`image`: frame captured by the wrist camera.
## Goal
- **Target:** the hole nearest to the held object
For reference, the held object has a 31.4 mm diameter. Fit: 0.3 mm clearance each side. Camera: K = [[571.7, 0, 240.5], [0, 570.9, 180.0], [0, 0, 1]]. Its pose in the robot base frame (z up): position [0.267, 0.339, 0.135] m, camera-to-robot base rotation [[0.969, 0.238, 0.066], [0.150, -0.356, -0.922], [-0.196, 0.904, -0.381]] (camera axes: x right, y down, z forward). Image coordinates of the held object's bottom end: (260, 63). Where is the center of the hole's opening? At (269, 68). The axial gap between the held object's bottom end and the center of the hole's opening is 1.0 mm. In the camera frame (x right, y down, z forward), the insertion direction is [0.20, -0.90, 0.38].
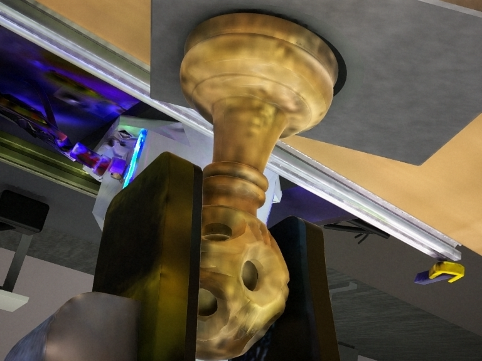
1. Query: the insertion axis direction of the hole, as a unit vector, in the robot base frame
[0.00, 0.00, -1.00]

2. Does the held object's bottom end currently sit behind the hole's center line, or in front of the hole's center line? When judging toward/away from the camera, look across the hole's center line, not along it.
in front

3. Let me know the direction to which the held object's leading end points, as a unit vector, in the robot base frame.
[-0.01, -0.01, -1.00]

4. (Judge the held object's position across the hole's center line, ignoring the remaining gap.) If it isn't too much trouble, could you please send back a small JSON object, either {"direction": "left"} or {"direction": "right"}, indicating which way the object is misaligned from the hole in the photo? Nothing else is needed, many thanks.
{"direction": "left"}

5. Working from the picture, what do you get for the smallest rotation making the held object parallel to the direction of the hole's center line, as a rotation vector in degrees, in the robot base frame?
[1, 0, 0]

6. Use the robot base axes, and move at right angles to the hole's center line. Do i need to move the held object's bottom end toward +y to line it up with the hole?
no

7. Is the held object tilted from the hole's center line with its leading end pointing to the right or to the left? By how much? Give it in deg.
left, 0.5 degrees

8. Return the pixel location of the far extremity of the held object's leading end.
(252, 102)

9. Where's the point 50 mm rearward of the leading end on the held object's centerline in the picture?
(209, 305)

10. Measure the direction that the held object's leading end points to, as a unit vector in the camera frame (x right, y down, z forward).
[0.19, -0.90, 0.39]

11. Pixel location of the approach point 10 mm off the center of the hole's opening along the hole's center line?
(260, 109)

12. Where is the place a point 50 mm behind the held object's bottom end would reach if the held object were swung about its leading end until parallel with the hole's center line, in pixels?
(207, 305)
